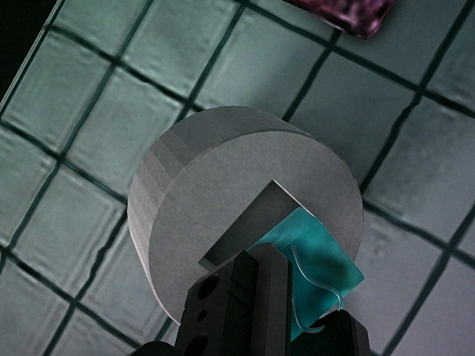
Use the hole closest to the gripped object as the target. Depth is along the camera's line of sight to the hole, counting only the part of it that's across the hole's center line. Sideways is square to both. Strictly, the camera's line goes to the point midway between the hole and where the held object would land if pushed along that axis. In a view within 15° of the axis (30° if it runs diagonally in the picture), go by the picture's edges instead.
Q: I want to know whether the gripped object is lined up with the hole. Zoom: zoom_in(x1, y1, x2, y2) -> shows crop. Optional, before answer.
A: zoom_in(160, 116, 400, 356)
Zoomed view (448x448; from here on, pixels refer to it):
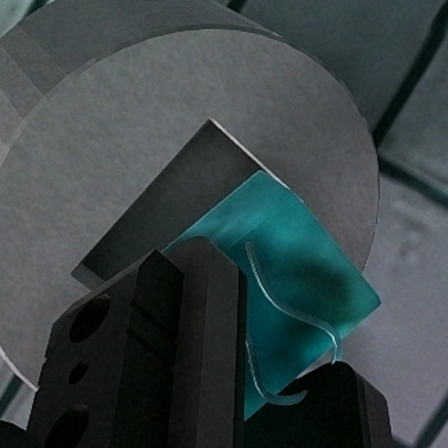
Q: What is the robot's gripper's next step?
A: Swing the gripped object's rear end 10.2° away from the camera, pivoting on its leading end. Twist it 9.8° counterclockwise, as seen from its rear end. Move the gripped object 2.2 mm toward the camera. Then push it straight in.
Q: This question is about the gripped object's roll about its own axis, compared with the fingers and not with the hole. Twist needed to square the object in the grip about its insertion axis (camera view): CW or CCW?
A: CCW
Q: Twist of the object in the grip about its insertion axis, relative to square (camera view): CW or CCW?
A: CW
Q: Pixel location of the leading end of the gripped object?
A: (222, 274)
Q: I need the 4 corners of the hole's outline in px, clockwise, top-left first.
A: (210, 116), (305, 203), (172, 350), (69, 274)
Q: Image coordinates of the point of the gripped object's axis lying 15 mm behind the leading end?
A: (256, 312)
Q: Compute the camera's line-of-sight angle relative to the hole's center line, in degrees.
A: 34.2
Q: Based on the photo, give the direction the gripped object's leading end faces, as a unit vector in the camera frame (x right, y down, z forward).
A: [-0.23, -0.19, 0.95]
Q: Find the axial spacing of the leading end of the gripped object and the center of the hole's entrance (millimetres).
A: 9.5
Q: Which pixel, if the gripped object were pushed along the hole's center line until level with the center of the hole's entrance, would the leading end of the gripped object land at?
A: (197, 247)
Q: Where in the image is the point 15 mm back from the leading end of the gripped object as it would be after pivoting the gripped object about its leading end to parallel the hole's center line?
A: (267, 325)
